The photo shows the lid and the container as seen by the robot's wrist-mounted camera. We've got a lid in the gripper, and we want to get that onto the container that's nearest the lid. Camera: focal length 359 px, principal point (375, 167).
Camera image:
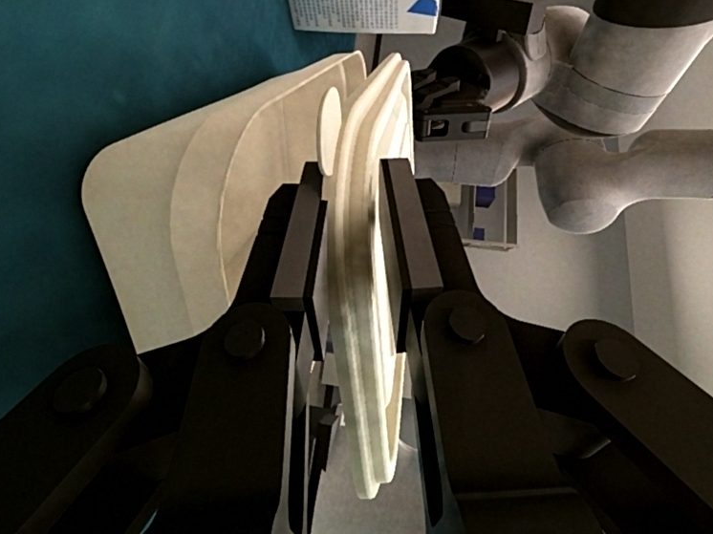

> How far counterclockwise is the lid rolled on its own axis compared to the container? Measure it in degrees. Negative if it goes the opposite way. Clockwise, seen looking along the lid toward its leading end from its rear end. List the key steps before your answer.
Across its leading end, its midline runs from (376, 56) to (392, 318)
Matched to the container, that would run from (375, 57) to (393, 314)
So it's rolled about 2° clockwise
=> -2
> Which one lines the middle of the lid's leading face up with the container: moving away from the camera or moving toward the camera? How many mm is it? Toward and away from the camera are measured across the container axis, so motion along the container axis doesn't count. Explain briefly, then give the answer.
Leading end at (385, 206), container at (332, 200)
Gap along the axis ≈ 28.4 mm
Pushed straight on, it lands at (328, 201)
Its miss has a component of 4.0 px toward the camera
Scale that way ≈ 0.51 px/mm
Offset = 4.0 / 0.51 = 7.8 mm
=> Away, 7.8 mm
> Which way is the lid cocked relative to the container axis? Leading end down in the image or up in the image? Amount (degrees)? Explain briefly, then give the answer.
Leading end at (385, 206)
10 mm back along its center line: (406, 207)
If it were straight, that would be at (406, 208)
The difference has a component of 1.9 px up in the image
At about 2.13 px/mm, that's 1.9 / 2.13 = 0.9 mm
Its rear end leans asin(0.9 / 10) = 5° that way, so its leading end points down in the image
=> Down, 5°
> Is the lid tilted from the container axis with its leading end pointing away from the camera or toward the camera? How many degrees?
Away, 2°
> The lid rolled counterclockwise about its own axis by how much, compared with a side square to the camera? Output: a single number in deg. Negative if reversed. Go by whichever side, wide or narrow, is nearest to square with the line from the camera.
28
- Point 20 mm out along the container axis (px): (370, 204)
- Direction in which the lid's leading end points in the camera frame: [-0.99, 0.01, 0.16]
